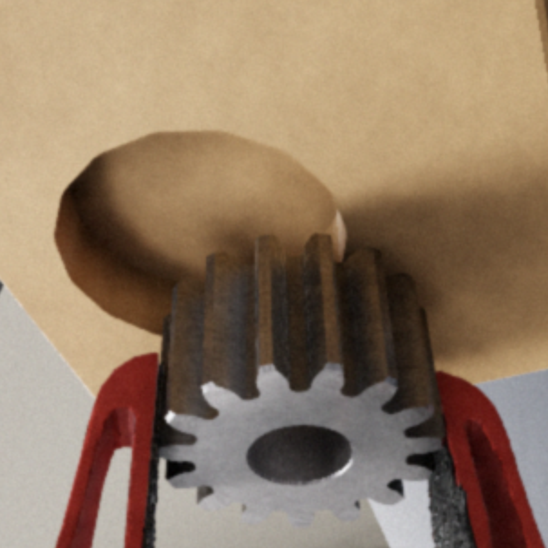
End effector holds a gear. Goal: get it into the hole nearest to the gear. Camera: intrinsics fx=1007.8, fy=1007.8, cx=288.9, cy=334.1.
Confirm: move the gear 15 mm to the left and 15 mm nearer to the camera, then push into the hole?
Yes. It's already straight, so go ahead.
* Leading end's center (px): (294, 324)
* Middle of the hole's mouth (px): (201, 246)
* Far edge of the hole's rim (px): (204, 341)
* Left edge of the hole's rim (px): (55, 243)
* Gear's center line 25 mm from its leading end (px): (300, 453)
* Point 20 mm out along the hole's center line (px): (194, 347)
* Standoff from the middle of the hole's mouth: 2 mm
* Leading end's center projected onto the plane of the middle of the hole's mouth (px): (294, 313)
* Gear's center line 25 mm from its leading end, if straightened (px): (297, 452)
